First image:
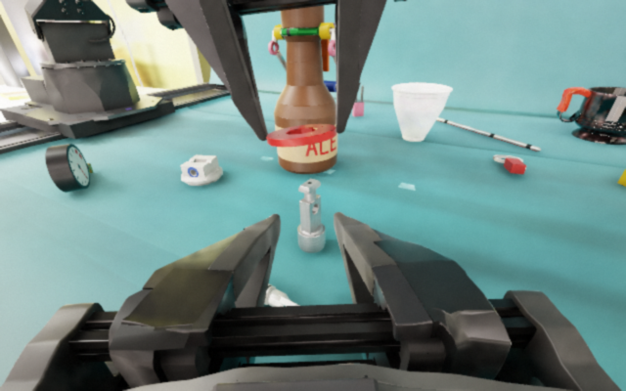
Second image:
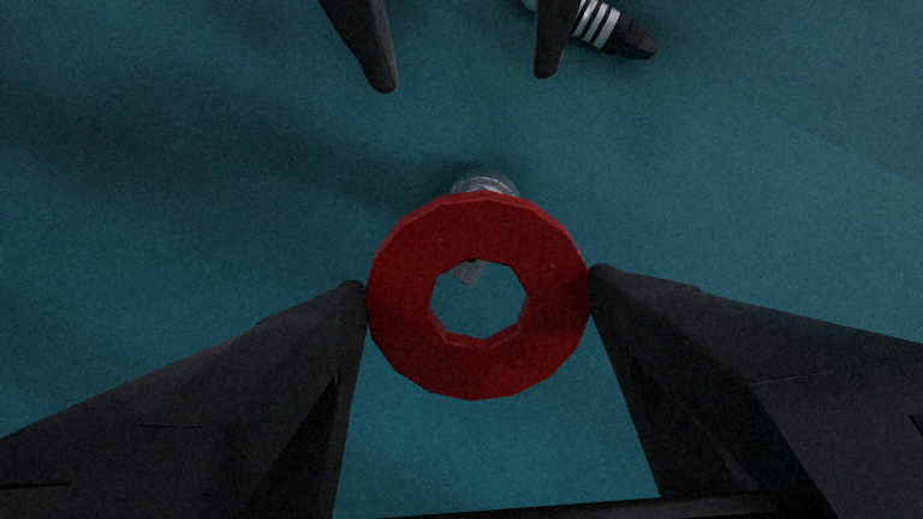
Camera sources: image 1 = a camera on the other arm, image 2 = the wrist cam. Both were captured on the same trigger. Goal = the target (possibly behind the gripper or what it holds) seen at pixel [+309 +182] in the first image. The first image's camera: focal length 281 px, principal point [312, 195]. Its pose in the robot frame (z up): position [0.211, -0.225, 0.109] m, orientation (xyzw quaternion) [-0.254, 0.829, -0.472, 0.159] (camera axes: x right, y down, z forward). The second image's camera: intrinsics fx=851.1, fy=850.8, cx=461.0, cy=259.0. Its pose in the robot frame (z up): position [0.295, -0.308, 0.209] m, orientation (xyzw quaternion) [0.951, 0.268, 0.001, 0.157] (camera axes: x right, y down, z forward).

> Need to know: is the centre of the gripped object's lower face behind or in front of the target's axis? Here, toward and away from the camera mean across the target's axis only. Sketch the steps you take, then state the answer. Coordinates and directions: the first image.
The first image: leading end at [302, 138], target at [309, 182]
The second image: leading end at [477, 294], target at [471, 256]
Let g be the gap along the axis, d the offset away from the first image's camera, and s the offset to the right in the first image
s ≈ -3.8 mm
In the first image it looks 28.1 mm out along the axis: 0.89 g + 0.46 d + 0.01 s = 28.1
In the second image it looks 6.9 mm out along the axis: 0.3 g + 0.9 d + 0.31 s = 6.9
Solving: g = 32.6 mm, d = -1.9 mm
Answer: in front

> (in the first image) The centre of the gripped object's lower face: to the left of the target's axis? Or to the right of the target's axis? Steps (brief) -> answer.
Leading end at [302, 138], target at [309, 182]
Gap along the axis ≈ 32.9 mm
Pushed straight on, it lands at [304, 184]
Its miss has a component of 5.5 px to the left
Scale that way ≈ 1.44 px/mm
Offset = 5.5 / 1.44 = 3.8 mm
Answer: left

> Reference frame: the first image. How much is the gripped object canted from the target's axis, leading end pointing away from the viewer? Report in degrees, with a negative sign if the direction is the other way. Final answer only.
-7
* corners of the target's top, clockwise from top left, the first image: [299, 185], [310, 177], [319, 180], [308, 188]
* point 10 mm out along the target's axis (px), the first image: [309, 169]
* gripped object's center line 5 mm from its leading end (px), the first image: [301, 130]
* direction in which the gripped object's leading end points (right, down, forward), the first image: [0.12, 0.91, 0.39]
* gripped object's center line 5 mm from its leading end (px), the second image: [478, 305]
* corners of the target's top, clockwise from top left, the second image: [471, 225], [499, 242], [470, 287], [442, 271]
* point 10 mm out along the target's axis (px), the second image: [467, 269]
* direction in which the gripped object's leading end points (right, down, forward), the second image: [-0.02, -0.41, 0.91]
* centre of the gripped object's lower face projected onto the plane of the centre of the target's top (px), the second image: [486, 246]
